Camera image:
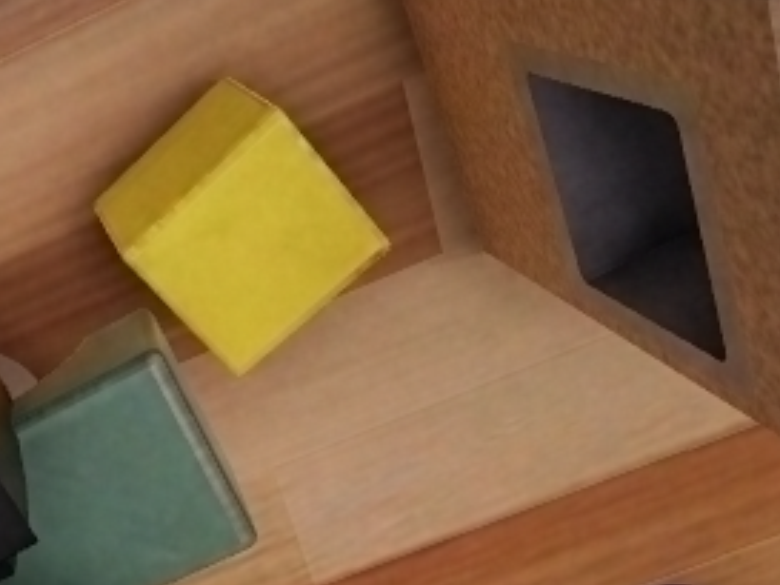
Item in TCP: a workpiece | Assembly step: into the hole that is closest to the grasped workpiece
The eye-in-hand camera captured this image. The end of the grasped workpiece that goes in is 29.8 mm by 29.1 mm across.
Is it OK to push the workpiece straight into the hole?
Not yet. Tilt the workpiece's back end 3° toward the viewer, pivoting on its leading end. Roll it 11° clockwise, as seen from its back end. Move the workpiece 0.40 cm toward the viewer. Then push it straight in.
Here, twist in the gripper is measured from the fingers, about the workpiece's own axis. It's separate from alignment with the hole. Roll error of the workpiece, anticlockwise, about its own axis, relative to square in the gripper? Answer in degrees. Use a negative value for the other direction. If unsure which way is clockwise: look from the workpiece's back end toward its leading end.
9
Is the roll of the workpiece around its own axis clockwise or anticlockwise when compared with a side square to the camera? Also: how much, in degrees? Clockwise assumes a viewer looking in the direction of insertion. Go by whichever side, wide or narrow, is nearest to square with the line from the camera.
18° clockwise
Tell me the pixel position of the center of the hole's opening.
(621, 211)
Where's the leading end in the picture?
(201, 416)
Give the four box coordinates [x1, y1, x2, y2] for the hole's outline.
[524, 71, 728, 366]
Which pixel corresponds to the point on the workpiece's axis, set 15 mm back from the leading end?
(104, 464)
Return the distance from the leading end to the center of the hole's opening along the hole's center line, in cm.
5.63
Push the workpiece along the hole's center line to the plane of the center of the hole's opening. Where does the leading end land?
(607, 214)
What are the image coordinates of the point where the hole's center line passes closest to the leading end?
(203, 419)
